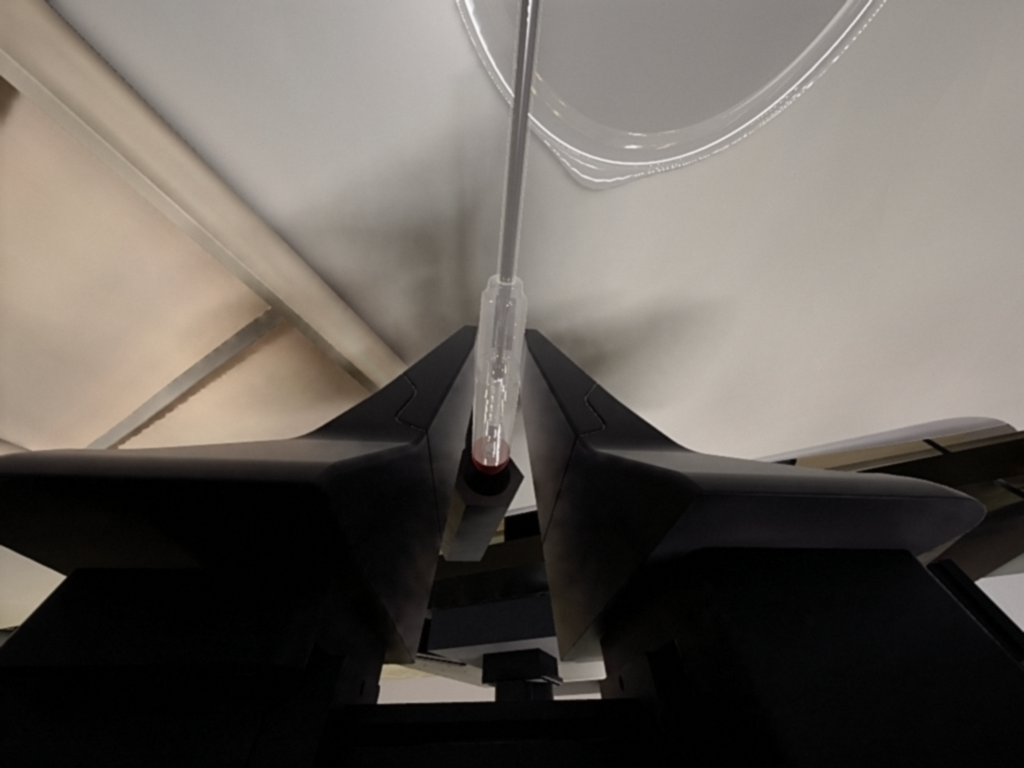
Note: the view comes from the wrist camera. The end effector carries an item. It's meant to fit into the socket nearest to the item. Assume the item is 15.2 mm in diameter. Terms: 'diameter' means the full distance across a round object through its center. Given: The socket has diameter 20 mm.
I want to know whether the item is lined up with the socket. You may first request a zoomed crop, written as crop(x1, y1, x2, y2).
crop(430, 380, 590, 540)
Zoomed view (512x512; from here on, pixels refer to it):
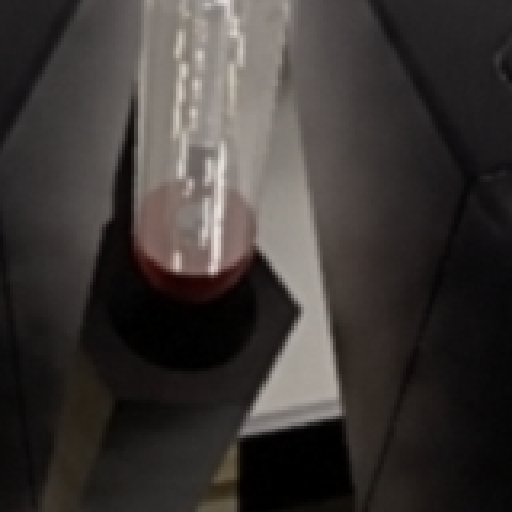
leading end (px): (191, 265)
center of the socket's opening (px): (182, 299)
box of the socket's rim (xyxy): [104, 234, 257, 371]
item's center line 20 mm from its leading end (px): (200, 163)
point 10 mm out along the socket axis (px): (199, 253)
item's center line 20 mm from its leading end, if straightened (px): (230, 166)
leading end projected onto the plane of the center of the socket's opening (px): (187, 277)
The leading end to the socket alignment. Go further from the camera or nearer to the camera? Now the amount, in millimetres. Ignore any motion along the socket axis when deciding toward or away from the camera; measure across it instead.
3.4 mm nearer
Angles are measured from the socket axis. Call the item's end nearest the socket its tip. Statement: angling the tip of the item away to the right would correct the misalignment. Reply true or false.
false
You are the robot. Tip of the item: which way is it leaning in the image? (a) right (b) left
a
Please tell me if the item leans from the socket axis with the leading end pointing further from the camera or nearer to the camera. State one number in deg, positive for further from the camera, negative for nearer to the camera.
3
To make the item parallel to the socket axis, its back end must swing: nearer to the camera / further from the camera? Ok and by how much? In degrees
3° further
